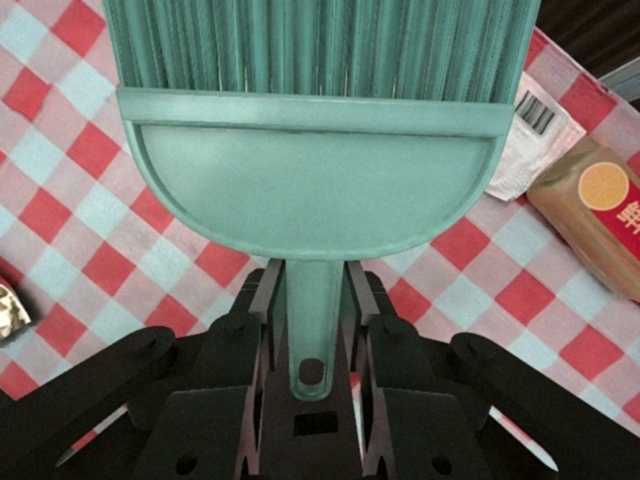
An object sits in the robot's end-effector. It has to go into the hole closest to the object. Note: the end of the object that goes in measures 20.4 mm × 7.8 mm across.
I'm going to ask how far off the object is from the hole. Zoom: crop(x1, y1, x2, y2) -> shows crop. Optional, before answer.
crop(190, 260, 380, 450)
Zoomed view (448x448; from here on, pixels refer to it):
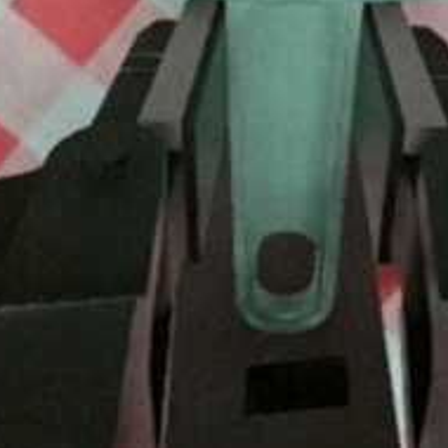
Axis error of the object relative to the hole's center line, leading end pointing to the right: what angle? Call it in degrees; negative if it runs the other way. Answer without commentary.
-9.8
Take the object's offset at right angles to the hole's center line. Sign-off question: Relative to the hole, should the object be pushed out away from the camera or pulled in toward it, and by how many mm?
Out away from the camera, 0.8 mm
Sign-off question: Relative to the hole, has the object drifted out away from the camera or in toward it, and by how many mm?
In toward the camera, 0.8 mm
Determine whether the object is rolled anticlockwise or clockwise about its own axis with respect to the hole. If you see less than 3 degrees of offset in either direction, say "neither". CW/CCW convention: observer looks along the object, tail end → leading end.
neither
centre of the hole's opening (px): [296, 384]
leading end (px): [284, 317]
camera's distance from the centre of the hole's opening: 16.9 cm
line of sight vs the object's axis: 37.2 degrees
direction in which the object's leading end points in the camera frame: [-0.04, 0.93, 0.36]
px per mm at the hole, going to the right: 4.5
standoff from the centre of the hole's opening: 22.6 mm
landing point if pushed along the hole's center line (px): [299, 387]
